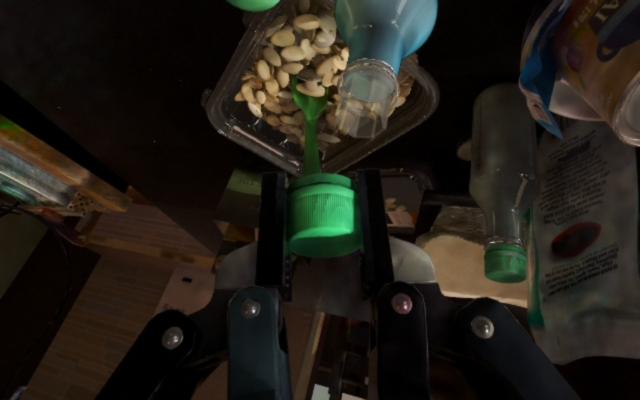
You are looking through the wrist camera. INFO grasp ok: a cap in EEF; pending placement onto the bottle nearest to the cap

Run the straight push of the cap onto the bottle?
No. Swing the cap's tail end 15 deg left and 3 deg away from the camera, pivoting on its leading end. Move the cap 7.0 mm right and 2.9 mm away from the camera. Then guide it straight on.
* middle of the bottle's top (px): x=360, y=122
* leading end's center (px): x=322, y=193
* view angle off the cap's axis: 60 deg
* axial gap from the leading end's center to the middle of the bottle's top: 36.5 mm
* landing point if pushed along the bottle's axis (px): x=344, y=112
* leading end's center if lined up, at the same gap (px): x=341, y=202
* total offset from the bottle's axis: 7.6 mm
